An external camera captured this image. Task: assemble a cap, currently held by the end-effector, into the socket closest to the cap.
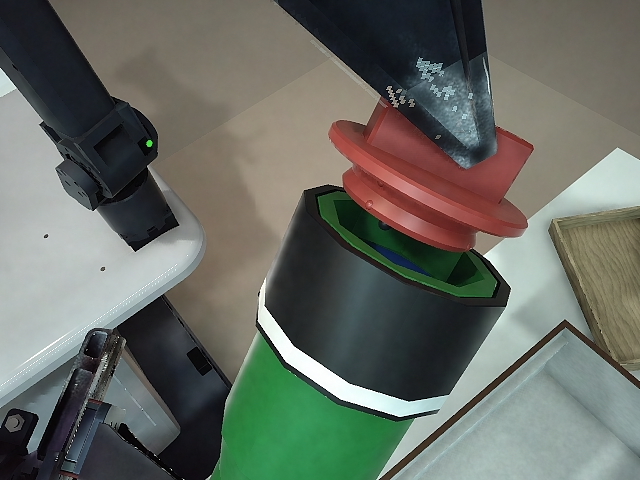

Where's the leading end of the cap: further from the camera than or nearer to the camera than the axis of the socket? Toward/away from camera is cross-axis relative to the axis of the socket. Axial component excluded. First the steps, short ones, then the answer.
Leading end at (405, 213), socket at (407, 238)
Gap along the axis ≈ 4.8 mm
Pushed straight in, it lands at (398, 227)
Its miss has a component of 5.2 px further from the camera
Scale that way ≈ 1.02 px/mm
Offset = 5.2 / 1.02 = 5.1 mm
So: Further
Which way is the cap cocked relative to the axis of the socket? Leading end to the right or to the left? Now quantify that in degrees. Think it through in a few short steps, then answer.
Leading end at (405, 213)
10 mm back along its center line: (423, 181)
If it were straight, that would be at (422, 181)
The difference has a component of 1.0 px to the right
At about 3.72 px/mm, that's 1.0 / 3.72 = 0.3 mm
Its rear end leans asin(0.3 / 10) = 2° that way, so its leading end points to the left
So: 2° left
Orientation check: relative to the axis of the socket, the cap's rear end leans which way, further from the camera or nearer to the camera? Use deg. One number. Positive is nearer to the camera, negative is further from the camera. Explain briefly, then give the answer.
Leading end at (405, 213)
10 mm back along its center line: (423, 181)
If it were straight, that would be at (422, 181)
The difference has a component of 0.1 px further from the camera
At about 0.68 px/mm, that's 0.1 / 0.68 = 0.1 mm
Its rear end leans asin(0.1 / 10) = 1° that way, so its leading end points nearer to the camera
So: -1
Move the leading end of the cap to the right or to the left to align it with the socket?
Right
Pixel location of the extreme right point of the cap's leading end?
(473, 249)
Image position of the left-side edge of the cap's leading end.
(340, 177)
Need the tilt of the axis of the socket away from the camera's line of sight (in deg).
73
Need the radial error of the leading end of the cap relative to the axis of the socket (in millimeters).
6.4
